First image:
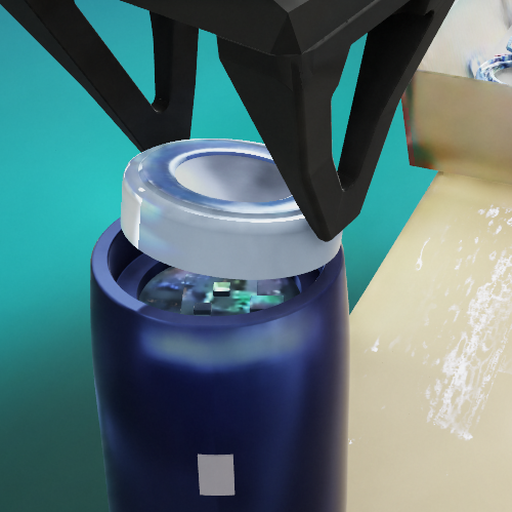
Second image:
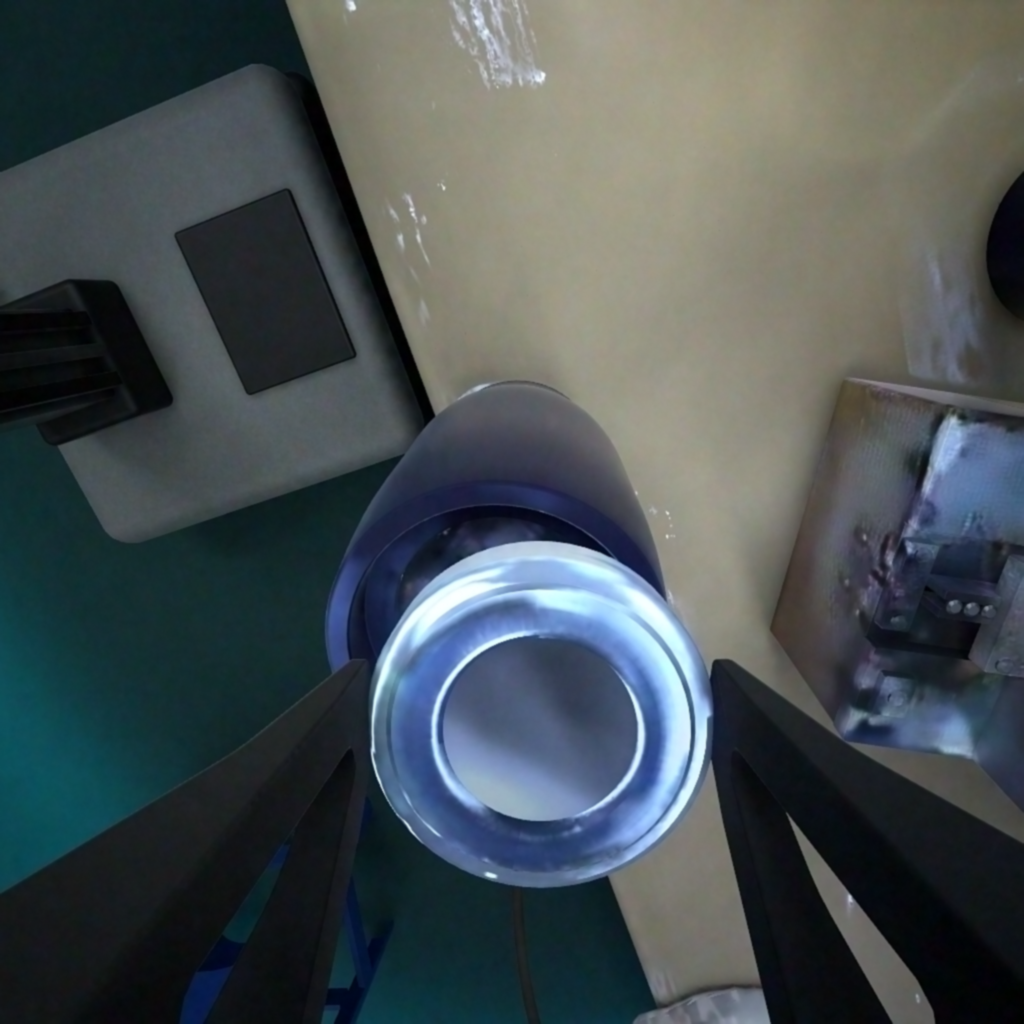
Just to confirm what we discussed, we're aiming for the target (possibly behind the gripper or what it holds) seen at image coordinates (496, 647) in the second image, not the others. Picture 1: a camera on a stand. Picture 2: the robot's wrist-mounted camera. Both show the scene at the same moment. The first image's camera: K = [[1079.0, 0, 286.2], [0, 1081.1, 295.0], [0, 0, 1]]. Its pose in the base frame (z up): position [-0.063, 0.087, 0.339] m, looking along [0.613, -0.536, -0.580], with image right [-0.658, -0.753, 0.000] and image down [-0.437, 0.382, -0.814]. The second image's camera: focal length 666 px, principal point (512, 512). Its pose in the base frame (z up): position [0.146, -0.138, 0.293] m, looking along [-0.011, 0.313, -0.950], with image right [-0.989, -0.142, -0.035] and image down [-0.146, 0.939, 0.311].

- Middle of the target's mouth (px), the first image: (217, 250)
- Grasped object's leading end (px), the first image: (231, 227)
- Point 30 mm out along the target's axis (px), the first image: (213, 157)
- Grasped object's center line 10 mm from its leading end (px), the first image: (235, 193)
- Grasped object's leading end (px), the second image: (538, 695)
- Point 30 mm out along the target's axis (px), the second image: (486, 739)
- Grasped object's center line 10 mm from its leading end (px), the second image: (539, 719)
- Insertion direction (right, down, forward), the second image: [0.04, -0.31, 0.95]
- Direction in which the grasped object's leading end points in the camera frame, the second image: [0.02, -0.14, 0.99]
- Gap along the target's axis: 12.7 mm
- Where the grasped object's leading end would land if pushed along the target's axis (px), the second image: (538, 660)
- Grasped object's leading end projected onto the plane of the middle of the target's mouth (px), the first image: (233, 266)
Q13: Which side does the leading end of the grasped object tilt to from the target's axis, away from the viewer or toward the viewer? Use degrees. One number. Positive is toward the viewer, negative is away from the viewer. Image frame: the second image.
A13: -10
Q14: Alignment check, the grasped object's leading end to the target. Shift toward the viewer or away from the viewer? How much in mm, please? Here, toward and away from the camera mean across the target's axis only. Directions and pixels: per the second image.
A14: 2.5 mm toward
